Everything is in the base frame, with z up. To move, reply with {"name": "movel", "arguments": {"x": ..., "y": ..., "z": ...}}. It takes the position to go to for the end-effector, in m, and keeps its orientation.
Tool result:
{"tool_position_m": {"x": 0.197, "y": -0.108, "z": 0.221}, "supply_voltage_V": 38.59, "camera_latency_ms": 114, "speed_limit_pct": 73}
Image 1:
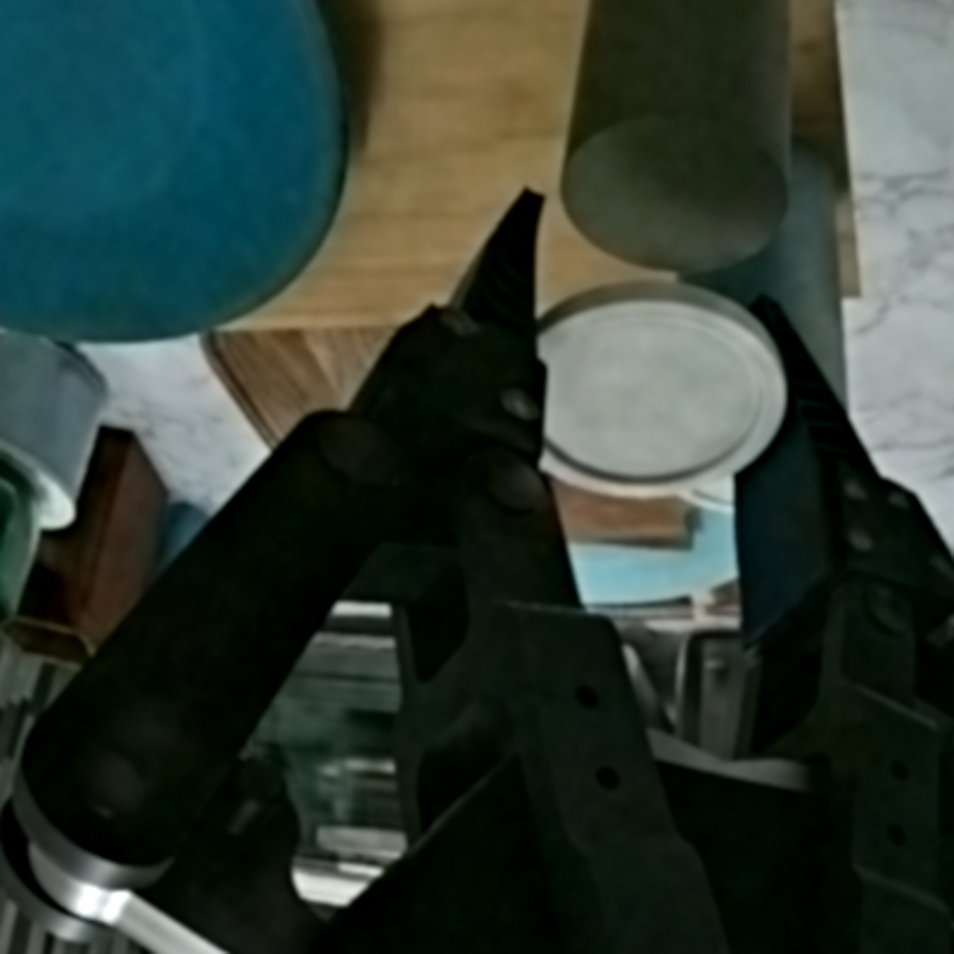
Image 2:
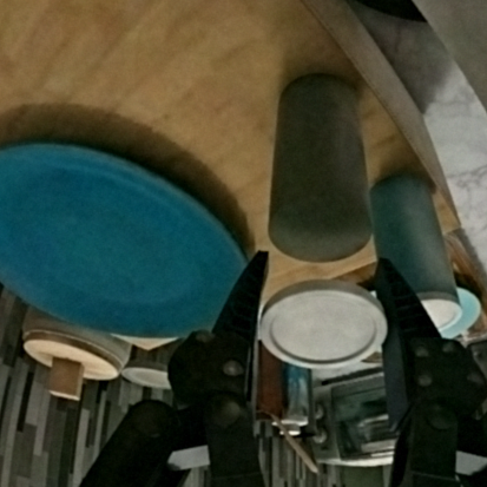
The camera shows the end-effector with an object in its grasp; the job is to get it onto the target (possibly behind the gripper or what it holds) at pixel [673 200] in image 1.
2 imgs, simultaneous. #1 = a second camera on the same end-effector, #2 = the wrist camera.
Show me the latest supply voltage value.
38.59 V
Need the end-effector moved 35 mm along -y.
{"name": "movel", "arguments": {"x": 0.197, "y": -0.143, "z": 0.221}}
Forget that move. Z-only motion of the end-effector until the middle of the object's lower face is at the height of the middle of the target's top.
{"name": "movel", "arguments": {"x": 0.197, "y": -0.108, "z": 0.188}}
